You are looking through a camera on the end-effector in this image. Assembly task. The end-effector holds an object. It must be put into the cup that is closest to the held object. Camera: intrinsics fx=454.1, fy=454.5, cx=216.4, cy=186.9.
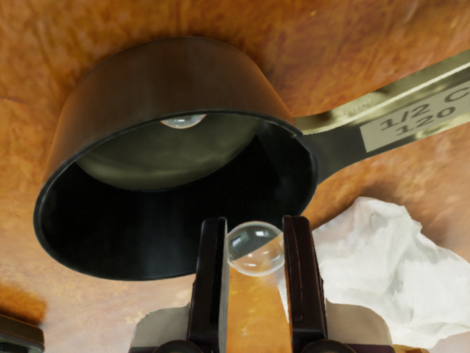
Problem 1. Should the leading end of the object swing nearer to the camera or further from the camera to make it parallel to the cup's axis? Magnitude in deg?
nearer, 16°
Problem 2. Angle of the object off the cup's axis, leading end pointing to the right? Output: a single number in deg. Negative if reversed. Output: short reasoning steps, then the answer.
Leading end at x=255, y=239
10 mm back along its center line: x=256, y=267
If it were straight, that would be at x=264, y=272
The difference has a component of 7.6 px to the left
At about 3.82 px/mm, that's 7.6 / 3.82 = 2.0 mm
Its back end leans asin(2.0 / 10) = 12° that way, so its leading end points to the right
=> 12
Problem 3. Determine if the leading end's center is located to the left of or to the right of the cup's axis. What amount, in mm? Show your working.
Leading end at x=255, y=239, cup at x=179, y=215
Gap along the axis ≈ 12.6 mm
Pushed straight in, it lands at x=246, y=203
Its miss has a component of 67.7 px to the right
Scale that way ≈ 3.43 px/mm
Offset = 67.7 / 3.43 = 19.7 mm
=> right, 19.7 mm
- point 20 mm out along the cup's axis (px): x=189, y=278
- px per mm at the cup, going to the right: 3.4
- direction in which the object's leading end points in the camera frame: [0.06, -0.63, 0.78]
